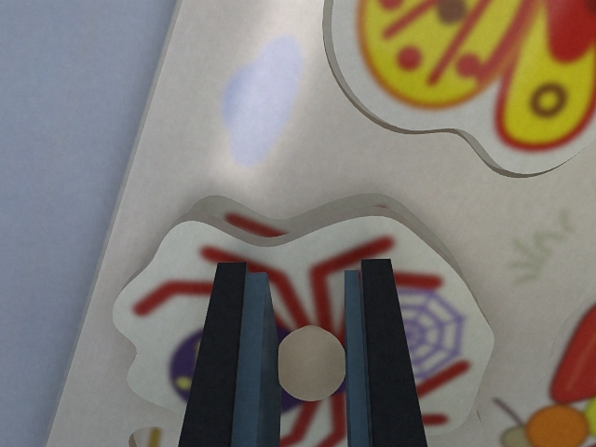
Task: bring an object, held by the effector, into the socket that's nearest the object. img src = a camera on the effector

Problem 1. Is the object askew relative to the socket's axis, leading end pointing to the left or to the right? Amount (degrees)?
1 degree left
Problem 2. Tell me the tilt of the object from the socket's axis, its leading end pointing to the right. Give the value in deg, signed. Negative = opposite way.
-1
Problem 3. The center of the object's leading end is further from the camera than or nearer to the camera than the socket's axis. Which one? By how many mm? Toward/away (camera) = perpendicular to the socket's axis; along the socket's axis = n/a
3.4 mm nearer
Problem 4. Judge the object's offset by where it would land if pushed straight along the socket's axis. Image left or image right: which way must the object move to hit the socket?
Image right
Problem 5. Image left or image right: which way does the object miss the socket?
Image left
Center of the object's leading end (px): (301, 345)
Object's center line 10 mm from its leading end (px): (299, 382)
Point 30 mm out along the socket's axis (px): (299, 427)
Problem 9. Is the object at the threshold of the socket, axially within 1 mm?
No
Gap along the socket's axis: 13.1 mm
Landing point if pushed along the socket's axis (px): (304, 305)
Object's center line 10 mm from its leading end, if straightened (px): (298, 382)
